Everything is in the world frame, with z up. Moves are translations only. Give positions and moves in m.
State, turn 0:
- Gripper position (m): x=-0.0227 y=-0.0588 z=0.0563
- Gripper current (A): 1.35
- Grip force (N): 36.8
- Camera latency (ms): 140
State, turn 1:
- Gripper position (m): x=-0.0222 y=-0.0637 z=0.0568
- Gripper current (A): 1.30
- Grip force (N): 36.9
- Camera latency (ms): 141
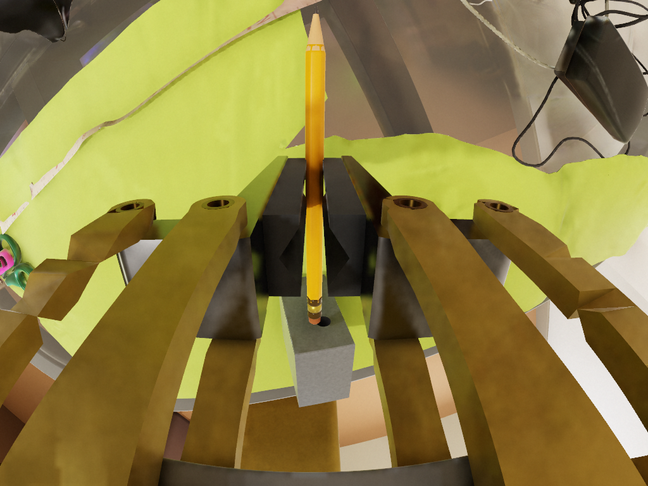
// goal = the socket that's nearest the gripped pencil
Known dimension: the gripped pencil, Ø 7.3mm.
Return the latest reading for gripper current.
1.30 A
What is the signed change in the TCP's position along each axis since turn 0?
x=0.0005 y=-0.0049 z=0.0005
